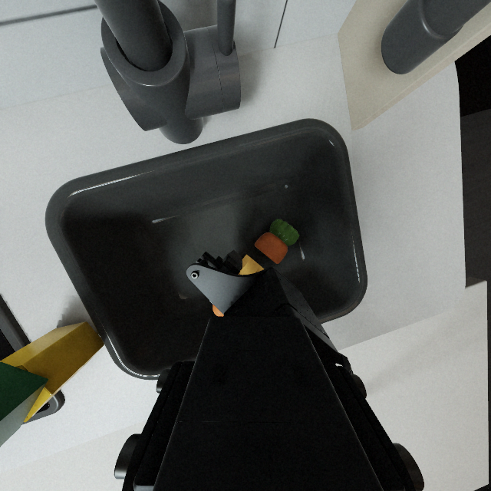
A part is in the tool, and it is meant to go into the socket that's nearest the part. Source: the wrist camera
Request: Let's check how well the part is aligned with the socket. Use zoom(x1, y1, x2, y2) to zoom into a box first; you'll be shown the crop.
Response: zoom(200, 220, 300, 320)
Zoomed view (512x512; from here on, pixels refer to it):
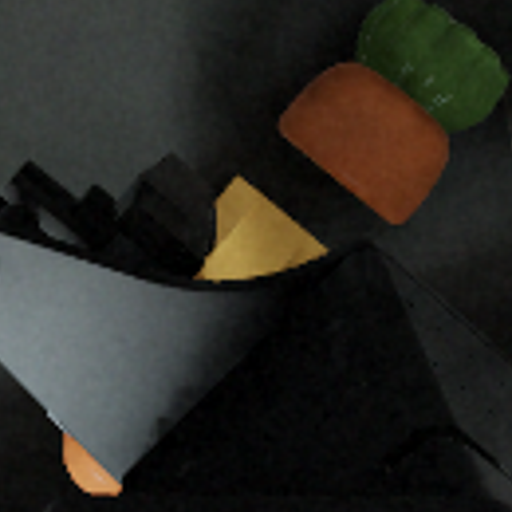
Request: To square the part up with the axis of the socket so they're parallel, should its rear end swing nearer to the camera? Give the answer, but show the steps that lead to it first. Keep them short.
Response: Leading end at (295, 222)
50 mm back along its center line: (139, 414)
If it were straight, that would be at (143, 407)
The difference has a component of 8.4 px nearer to the camera
At about 1.94 px/mm, that's 8.4 / 1.94 = 4.3 mm
Its rear end leans asin(4.3 / 50) = 5° that way, so its leading end points further from the camera
Answer: no
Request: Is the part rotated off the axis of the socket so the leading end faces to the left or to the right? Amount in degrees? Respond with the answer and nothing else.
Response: 0°
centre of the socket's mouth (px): (334, 177)
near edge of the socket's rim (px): (334, 177)
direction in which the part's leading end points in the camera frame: [0.64, -0.77, 0.05]
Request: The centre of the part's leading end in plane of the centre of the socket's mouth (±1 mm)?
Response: no
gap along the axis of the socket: 12.4 mm
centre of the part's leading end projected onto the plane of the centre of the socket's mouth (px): (333, 176)
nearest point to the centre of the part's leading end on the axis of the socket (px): (300, 219)
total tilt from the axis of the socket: 5°
